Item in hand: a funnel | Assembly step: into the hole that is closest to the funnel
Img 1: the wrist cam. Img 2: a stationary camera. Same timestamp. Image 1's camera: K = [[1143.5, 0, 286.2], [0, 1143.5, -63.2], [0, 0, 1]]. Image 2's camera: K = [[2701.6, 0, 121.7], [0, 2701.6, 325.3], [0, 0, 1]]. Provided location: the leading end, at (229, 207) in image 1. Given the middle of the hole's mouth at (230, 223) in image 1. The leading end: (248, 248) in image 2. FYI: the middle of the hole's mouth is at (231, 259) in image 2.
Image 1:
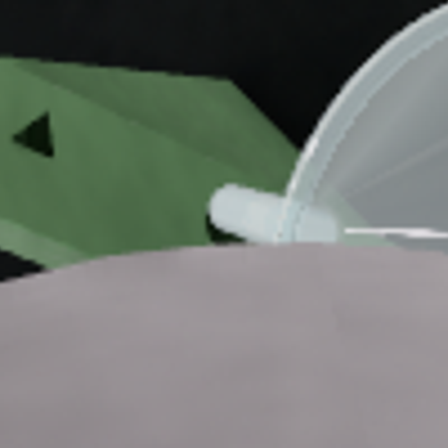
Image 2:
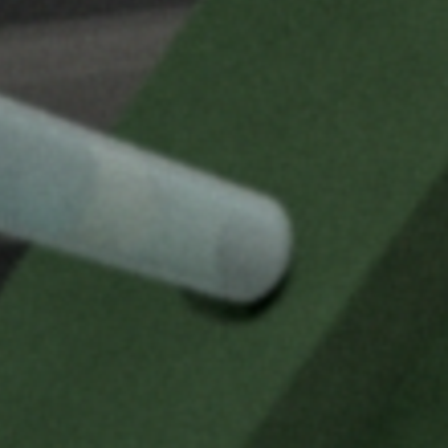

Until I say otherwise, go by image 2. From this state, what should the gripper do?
Tilt the funnel's rear end 4.7° toward the bottom of the picture and 14.7° toward the viewer, pivoting on its leading end. Move the funnel 1.3 mm toward the bottom of the picture and 3.1 mm away from the viewer. Then slide it straight in.
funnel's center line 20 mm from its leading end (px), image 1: (269, 220)
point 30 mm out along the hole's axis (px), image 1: (299, 204)
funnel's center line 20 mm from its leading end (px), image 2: (105, 200)
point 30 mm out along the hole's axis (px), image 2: (75, 229)
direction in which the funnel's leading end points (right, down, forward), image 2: [0.66, 0.19, 0.73]
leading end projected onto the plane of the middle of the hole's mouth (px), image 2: (262, 251)
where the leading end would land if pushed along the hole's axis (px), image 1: (223, 209)
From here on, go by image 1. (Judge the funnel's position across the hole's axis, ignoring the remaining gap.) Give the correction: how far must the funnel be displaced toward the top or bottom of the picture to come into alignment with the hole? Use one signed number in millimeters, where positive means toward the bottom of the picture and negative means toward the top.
+3.3 mm
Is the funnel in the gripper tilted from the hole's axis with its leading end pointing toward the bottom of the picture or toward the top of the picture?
up
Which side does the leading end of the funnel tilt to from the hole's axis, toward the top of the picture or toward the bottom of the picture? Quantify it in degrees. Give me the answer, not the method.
13.7° up
